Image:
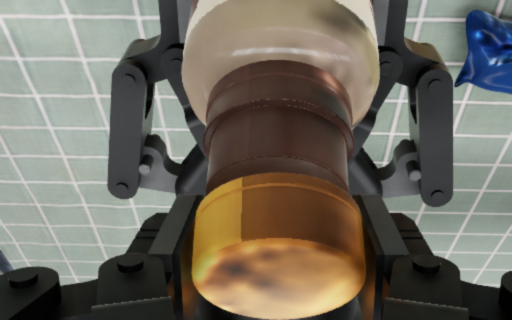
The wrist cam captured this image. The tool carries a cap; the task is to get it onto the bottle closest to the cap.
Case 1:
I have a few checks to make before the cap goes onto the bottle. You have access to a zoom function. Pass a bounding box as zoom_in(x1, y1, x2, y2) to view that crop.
zoom_in(140, 60, 400, 320)
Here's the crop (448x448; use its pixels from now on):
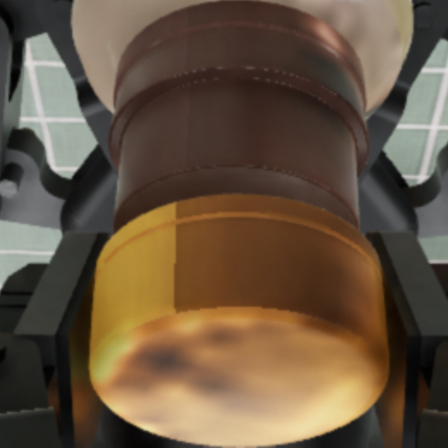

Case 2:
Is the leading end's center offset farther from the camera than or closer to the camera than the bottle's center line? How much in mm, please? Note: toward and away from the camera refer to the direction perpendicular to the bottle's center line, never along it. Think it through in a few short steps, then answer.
Leading end at (237, 280), bottle at (235, 239)
Gap along the axis ≈ 4.7 mm
Pushed straight on, it lands at (238, 251)
Its miss has a component of 12.1 px farther from the camera
Scale that way ≈ 3.82 px/mm
Offset = 12.1 / 3.82 = 3.2 mm
Final answer: Farther, 3.2 mm

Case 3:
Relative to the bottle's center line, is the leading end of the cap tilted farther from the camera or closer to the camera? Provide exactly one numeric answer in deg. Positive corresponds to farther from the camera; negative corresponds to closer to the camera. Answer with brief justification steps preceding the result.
Leading end at (237, 280)
10 mm back along its center line: (238, 343)
If it were straight, that would be at (236, 345)
The difference has a component of 1.7 px closer to the camera
At about 3.45 px/mm, that's 1.7 / 3.45 = 0.5 mm
Its rear end leans asin(0.5 / 10) = 3° that way, so its leading end points farther from the camera
Final answer: 3

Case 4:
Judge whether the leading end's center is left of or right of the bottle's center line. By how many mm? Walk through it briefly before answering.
Leading end at (237, 280), bottle at (235, 239)
Gap along the axis ≈ 4.7 mm
Pushed straight on, it lands at (238, 251)
Its miss has a component of 2.7 px right
Scale that way ≈ 7.09 px/mm
Offset = 2.7 / 7.09 = 0.4 mm
Final answer: Right, 0.4 mm

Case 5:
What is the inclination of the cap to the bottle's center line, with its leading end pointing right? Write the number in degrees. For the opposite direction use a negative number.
-1

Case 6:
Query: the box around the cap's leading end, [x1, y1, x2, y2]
[95, 192, 380, 351]

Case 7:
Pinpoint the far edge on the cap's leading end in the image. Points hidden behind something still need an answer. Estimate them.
(236, 351)

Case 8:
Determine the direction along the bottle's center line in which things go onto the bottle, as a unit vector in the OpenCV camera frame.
[0.03, -0.80, 0.60]

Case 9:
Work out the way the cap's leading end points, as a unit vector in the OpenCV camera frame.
[0.02, -0.77, 0.63]

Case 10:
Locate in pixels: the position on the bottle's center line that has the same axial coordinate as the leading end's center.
(235, 268)

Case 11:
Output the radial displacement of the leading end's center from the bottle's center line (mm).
3.2 mm
